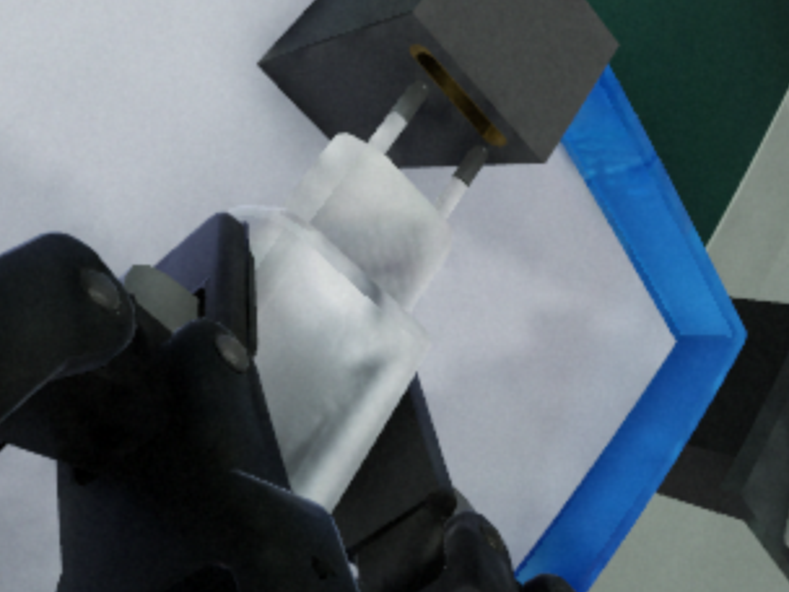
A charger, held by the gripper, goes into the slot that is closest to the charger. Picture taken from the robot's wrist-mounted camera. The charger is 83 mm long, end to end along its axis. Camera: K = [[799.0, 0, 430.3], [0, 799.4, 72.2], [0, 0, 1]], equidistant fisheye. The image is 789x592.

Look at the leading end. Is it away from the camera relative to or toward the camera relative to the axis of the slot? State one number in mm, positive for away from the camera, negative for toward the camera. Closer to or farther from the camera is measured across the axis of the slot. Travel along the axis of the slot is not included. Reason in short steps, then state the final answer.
Leading end at (454, 116), slot at (459, 97)
Gap along the axis ≈ 0.5 mm
Pushed straight in, it lands at (455, 114)
Its miss has a component of 15.7 px away from the camera
Scale that way ≈ 2.36 px/mm
Offset = 15.7 / 2.36 = 6.7 mm
=> +6.7
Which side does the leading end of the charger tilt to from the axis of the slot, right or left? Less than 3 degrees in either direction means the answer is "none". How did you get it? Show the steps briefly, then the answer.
Leading end at (454, 116)
50 mm back along its center line: (305, 325)
If it were straight, that would be at (300, 322)
The difference has a component of 5.2 px right
At about 5.76 px/mm, that's 5.2 / 5.76 = 0.9 mm
Its rear end leans asin(0.9 / 50) = 1° that way, so its leading end points left
=> none
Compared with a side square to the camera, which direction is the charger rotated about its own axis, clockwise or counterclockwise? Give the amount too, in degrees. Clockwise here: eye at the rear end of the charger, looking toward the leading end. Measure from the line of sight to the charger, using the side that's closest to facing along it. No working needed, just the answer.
Clockwise, 25 degrees
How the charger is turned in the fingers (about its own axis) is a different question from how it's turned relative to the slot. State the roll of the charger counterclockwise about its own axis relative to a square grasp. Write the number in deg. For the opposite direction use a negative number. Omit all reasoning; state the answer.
+3
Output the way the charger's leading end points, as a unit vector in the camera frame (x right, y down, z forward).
[0.53, -0.70, 0.48]
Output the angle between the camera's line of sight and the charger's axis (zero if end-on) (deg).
63 degrees
